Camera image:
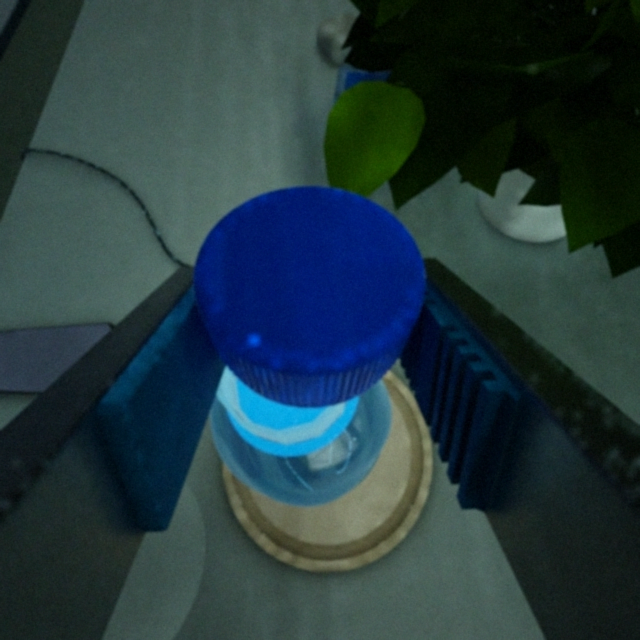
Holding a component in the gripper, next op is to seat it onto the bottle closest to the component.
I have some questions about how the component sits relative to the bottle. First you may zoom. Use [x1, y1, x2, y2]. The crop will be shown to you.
[160, 160, 510, 510]
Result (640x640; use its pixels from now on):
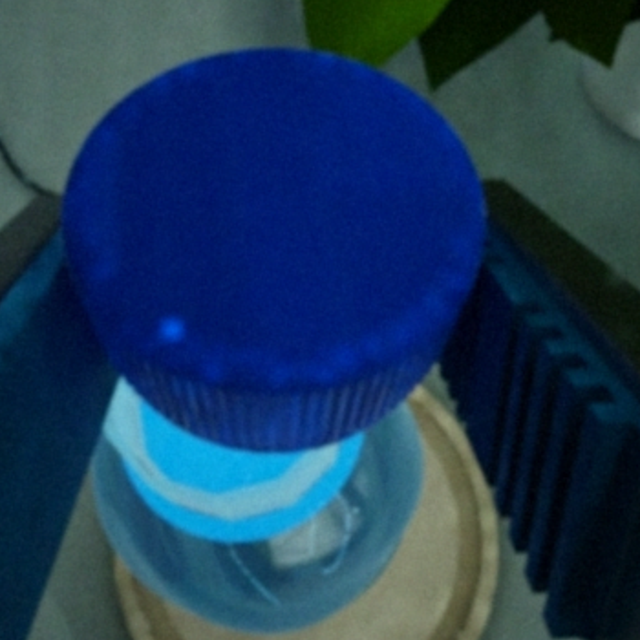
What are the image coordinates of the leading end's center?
(274, 292)
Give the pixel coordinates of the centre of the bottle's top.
(223, 371)
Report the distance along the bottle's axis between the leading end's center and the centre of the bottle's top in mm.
15.4 mm
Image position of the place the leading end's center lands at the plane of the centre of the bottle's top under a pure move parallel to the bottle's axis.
(282, 338)
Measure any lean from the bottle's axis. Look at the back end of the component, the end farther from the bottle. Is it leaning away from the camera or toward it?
Away
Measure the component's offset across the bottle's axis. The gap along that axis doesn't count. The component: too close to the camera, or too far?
Too far
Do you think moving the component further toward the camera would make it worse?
No
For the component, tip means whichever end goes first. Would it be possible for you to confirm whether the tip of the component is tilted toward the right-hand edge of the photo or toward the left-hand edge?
It is tilted toward the left-hand edge.
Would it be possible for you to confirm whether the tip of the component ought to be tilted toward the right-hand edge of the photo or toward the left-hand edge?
It ought to be tilted toward the right-hand edge.
